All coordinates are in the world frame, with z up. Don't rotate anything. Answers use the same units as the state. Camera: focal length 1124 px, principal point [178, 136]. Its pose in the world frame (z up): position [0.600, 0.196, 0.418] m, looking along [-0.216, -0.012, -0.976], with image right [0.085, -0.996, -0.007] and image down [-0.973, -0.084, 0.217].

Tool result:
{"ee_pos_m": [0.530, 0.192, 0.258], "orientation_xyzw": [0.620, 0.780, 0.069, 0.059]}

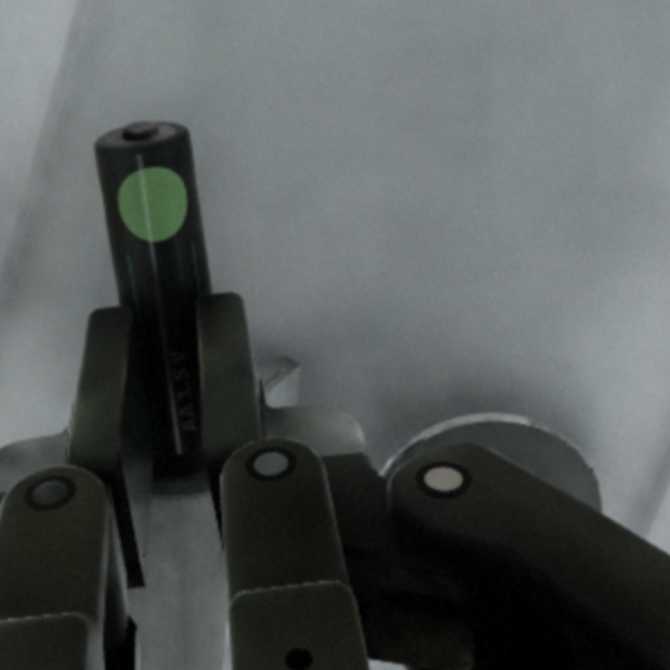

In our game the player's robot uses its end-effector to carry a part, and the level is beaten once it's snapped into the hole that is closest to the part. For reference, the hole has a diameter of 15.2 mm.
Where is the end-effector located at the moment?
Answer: [0.530, 0.192, 0.258]
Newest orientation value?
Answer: [0.620, 0.780, 0.069, 0.059]
